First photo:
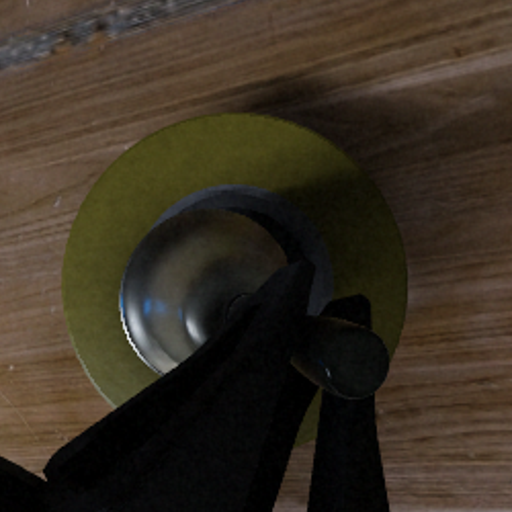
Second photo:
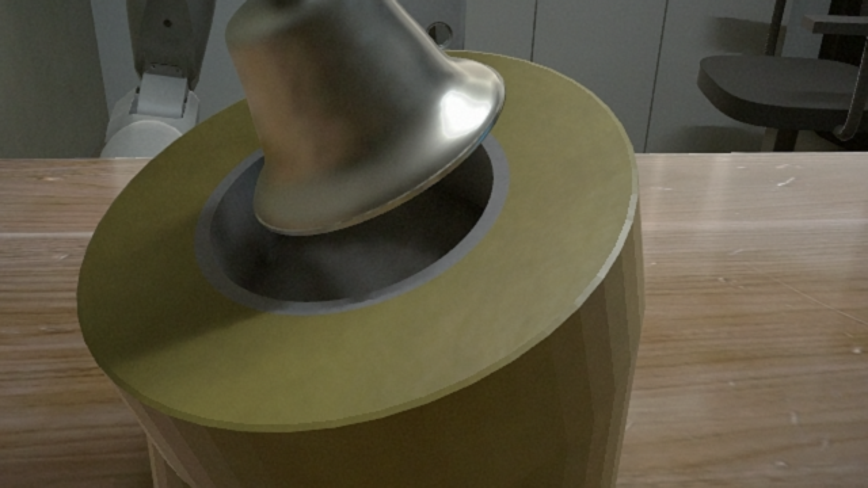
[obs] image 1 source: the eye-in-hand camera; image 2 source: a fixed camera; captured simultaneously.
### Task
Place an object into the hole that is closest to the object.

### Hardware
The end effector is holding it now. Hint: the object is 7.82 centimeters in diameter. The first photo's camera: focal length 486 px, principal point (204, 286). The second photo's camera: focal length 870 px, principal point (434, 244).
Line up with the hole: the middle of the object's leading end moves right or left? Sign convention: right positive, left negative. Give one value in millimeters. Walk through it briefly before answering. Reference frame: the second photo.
Leading end at (378, 145), hole at (349, 196)
Gap along the axis ≈ 10.2 mm
Pushed straight in, it lands at (386, 174)
Its miss has a component of 42.1 px right
Scale that way ≈ 3.51 px/mm
Offset = 42.1 / 3.51 = 12.0 mm
So: -12.0
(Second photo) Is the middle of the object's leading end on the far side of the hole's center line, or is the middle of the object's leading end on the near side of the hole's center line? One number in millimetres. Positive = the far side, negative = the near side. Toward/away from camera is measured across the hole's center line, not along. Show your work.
Leading end at (378, 145), hole at (349, 196)
Gap along the axis ≈ 10.2 mm
Pushed straight in, it lands at (386, 174)
Its miss has a component of 9.6 px to the far side
Scale that way ≈ 2.05 px/mm
Offset = 9.6 / 2.05 = 4.7 mm
So: 4.7
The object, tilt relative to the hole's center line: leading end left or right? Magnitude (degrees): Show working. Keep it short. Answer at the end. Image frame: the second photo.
Leading end at (378, 145)
30 mm back along its center line: (325, 53)
If it were straight, that would be at (349, 51)
The difference has a component of 22.9 px left
At about 3.85 px/mm, that's 22.9 / 3.85 = 5.9 mm
Its back end leans asin(5.9 / 30) = 11° that way, so its leading end points right
So: 11° right
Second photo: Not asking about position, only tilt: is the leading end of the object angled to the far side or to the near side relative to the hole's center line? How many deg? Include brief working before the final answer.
If it were straight, the object would be seen about 57° from end-on
It's seen about 67° from end-on
Its back end leans 67 - 57 = 10° to the far side, so its leading end points to the near side
So: 10° to the near side
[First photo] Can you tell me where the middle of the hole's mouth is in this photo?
(233, 282)
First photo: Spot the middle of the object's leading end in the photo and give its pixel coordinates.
(209, 298)
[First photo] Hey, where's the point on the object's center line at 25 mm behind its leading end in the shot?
(223, 305)
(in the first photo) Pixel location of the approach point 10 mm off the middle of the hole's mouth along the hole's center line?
(233, 281)
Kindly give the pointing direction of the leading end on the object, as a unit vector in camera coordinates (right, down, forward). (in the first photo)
[-0.20, -0.07, 0.98]
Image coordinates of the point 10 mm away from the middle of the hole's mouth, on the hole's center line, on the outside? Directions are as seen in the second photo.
(339, 168)
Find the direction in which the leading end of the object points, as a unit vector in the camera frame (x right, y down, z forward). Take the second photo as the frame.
[0.42, 0.75, 0.51]
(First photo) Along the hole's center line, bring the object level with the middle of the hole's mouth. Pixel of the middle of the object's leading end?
(210, 299)
